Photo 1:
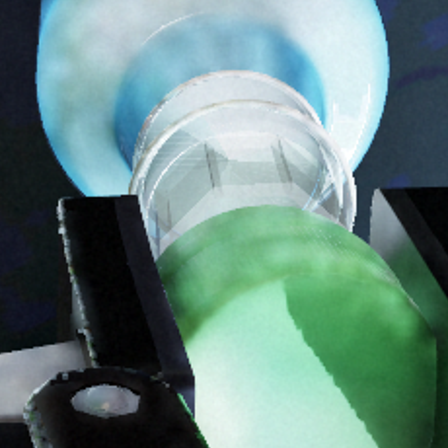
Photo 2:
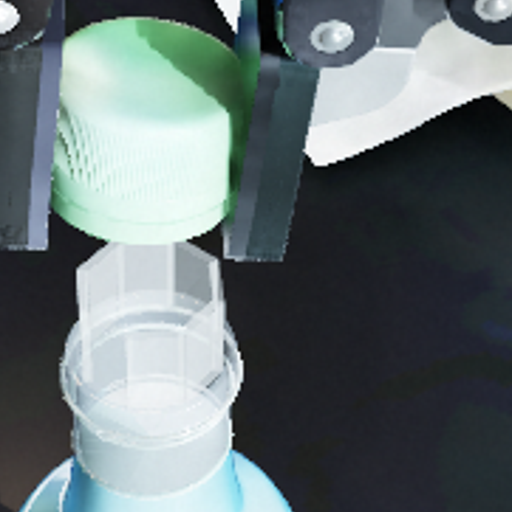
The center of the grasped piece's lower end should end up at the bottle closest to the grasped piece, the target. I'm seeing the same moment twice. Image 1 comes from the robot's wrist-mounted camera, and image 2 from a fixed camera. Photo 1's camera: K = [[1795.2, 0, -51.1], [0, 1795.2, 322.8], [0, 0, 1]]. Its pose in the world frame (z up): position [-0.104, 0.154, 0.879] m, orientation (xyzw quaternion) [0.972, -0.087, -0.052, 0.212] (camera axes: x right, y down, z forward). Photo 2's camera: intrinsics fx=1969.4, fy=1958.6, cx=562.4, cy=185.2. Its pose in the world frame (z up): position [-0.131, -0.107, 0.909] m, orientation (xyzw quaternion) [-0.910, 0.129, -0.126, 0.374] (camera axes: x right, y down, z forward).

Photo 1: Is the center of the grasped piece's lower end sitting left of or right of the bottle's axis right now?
left
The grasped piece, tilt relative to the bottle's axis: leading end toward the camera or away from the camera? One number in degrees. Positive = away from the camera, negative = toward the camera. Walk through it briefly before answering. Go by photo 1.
Leading end at [259, 331]
10 mm back along its center line: [281, 368]
If it were straight, that would be at [270, 379]
The difference has a component of 7.0 px toward the camera
At about 9.98 px/mm, that's 7.0 / 9.98 = 0.7 mm
Its tail end leans asin(0.7 / 10) = 4° that way, so its leading end points away from the camera
Final answer: 4
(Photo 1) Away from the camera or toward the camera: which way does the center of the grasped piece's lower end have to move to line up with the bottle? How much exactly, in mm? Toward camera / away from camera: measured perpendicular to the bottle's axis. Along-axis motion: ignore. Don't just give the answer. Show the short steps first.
Photo 1: leading end at [259, 331], bottle at [255, 271]
Photo 2: leading end at [138, 184], bottle at [150, 285]
Let g be the gap along the axis, d the offset away from photo 1's camera, and s the offset to the right in photo 1
s ≈ -0.8 mm
In photo 1 it looks 5.6 mm out along the axis: 0.4 g + 0.91 d = 5.6
In photo 2 it looks 13.4 mm out along the axis: 0.68 g - 0.71 d + 0.19 s = 13.4
Solving: g = 18.1 mm, d = -1.8 mm
Final answer: away, 1.8 mm
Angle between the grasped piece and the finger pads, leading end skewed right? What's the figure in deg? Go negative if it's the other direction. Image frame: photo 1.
0
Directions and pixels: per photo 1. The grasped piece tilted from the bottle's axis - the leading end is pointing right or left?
left
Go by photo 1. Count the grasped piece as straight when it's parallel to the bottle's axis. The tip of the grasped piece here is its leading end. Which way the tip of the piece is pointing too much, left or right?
It points too much to the left.
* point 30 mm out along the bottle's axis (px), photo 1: [285, 404]
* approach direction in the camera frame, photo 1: [0.06, -0.42, 0.90]
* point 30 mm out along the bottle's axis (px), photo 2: [147, 126]
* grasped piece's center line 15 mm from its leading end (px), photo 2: [148, 92]
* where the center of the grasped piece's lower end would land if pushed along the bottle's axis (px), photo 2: [140, 277]
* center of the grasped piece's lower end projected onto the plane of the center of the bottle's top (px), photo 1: [243, 257]
